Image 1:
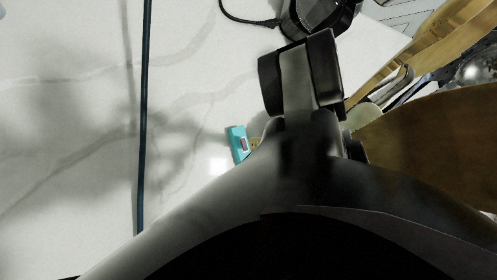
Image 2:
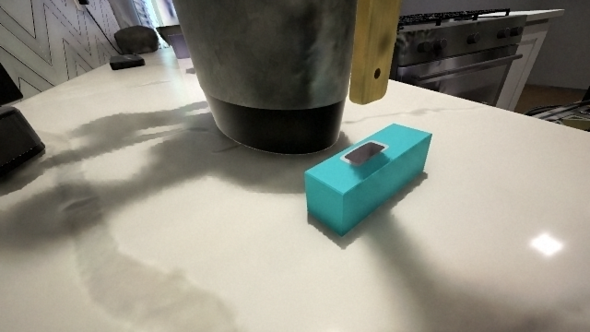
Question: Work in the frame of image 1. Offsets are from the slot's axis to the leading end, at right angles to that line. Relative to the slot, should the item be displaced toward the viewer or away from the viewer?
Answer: Toward the viewer

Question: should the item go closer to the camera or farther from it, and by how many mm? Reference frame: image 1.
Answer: closer to the camera, 2 mm

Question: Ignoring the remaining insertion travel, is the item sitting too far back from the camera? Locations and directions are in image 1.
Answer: Yes.

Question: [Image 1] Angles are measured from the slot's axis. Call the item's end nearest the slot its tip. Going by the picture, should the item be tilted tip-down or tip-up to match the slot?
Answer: tip-down
